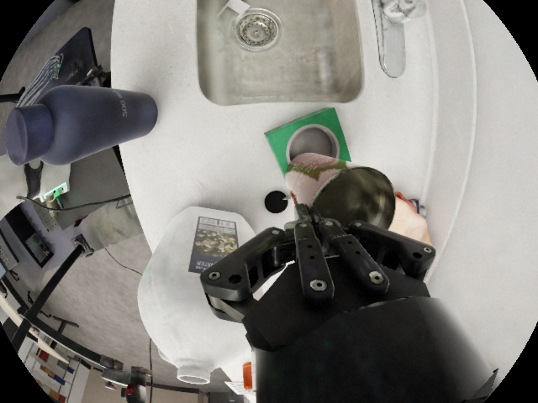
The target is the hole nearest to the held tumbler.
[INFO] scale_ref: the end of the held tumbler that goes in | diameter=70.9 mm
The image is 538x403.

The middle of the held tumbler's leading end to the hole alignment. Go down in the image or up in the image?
Up
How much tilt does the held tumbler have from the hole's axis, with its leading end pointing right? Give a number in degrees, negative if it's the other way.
1
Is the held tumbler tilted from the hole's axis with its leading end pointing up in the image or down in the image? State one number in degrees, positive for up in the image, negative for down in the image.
-3
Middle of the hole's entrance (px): (314, 152)
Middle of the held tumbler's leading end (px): (308, 176)
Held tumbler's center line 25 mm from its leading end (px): (313, 180)
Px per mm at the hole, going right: 0.7
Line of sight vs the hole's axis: 23°
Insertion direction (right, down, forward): [-0.13, -0.41, 0.90]
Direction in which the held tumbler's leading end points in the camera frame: [-0.11, -0.36, 0.93]
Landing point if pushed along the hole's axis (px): (307, 175)
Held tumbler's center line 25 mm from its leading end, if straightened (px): (313, 181)
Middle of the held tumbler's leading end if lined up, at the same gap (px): (314, 152)
